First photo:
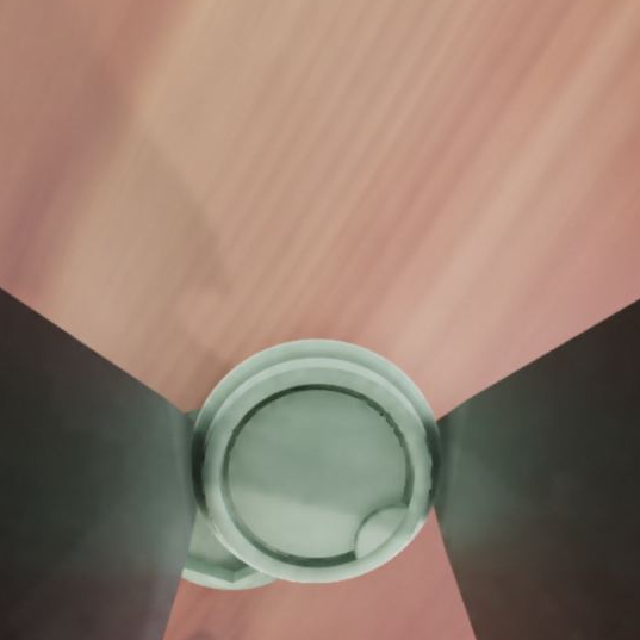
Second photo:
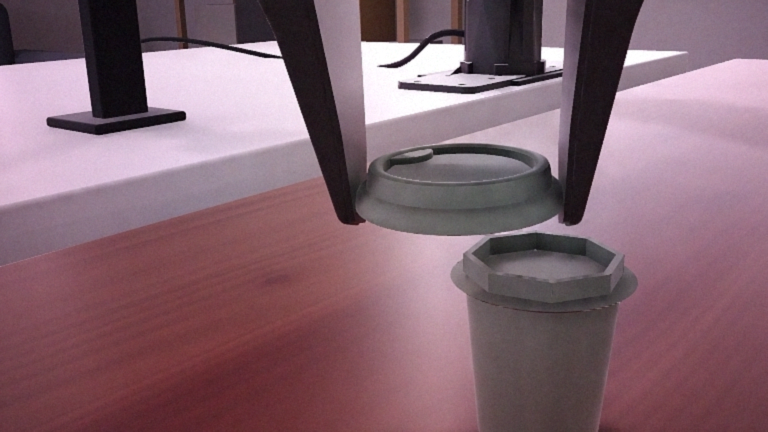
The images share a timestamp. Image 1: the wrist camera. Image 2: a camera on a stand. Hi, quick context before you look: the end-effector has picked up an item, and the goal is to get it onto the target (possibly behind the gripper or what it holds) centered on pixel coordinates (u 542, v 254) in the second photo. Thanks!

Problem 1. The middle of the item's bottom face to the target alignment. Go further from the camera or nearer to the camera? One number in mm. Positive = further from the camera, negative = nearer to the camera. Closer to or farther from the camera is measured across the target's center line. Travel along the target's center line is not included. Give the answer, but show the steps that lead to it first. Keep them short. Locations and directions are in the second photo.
The second photo: leading end at (458, 202), target at (542, 254)
The first photo: leading end at (316, 463), target at (225, 511)
Let g be the gap along the axis, d the offset away from the second photo's camera, and s the offset to the right in the second photo
s ≈ -15.4 mm
In the second photo it looks 8.3 mm out along the axis: 0.95 g + 0.33 d + 0.02 s = 8.3
In the first photo it looks -10.4 mm out along the axis: 0.43 g + 0.86 d + 0.29 s = -10.4
Solving: g = 13.9 mm, d = -13.8 mm
=> 13.8

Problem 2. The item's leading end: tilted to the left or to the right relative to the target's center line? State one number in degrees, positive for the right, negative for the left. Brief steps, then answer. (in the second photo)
Leading end at (458, 202)
10 mm back along its center line: (457, 146)
If it were straight, that would be at (458, 145)
The difference has a component of 1.2 px to the left
At about 5.88 px/mm, that's 1.2 / 5.88 = 0.2 mm
Its back end leans asin(0.2 / 10) = 1° that way, so its leading end points to the right
=> 1

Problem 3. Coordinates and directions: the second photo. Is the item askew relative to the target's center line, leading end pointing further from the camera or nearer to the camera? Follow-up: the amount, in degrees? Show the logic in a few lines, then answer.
Leading end at (458, 202)
10 mm back along its center line: (457, 146)
If it were straight, that would be at (458, 145)
The difference has a component of 0.3 px nearer to the camera
At about 1.21 px/mm, that's 0.3 / 1.21 = 0.2 mm
Its back end leans asin(0.2 / 10) = 1° that way, so its leading end points further from the camera
=> 1° further

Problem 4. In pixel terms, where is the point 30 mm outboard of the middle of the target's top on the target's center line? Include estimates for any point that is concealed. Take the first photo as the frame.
(193, 609)

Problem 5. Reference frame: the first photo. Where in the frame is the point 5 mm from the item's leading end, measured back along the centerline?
(317, 474)

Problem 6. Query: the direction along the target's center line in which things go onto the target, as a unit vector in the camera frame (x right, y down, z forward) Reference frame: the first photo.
[-0.01, -0.28, 0.96]

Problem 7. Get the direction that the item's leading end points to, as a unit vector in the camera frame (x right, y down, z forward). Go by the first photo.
[-0.03, -0.26, 0.97]

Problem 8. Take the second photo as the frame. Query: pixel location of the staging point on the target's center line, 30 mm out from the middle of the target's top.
(548, 98)

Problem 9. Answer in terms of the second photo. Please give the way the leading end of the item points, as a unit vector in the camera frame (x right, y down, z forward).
[0.05, 0.95, 0.30]

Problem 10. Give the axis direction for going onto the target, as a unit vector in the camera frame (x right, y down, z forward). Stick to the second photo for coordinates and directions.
[0.02, 0.96, 0.28]

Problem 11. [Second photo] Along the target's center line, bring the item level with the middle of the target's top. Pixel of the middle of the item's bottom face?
(458, 277)

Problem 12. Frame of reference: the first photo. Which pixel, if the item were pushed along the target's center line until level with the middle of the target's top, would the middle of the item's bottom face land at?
(316, 435)

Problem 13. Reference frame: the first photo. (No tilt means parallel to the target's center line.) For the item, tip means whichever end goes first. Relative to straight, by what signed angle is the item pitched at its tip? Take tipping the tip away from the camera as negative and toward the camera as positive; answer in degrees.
-2°

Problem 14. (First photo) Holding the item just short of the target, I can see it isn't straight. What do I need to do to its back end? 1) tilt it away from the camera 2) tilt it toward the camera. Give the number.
1
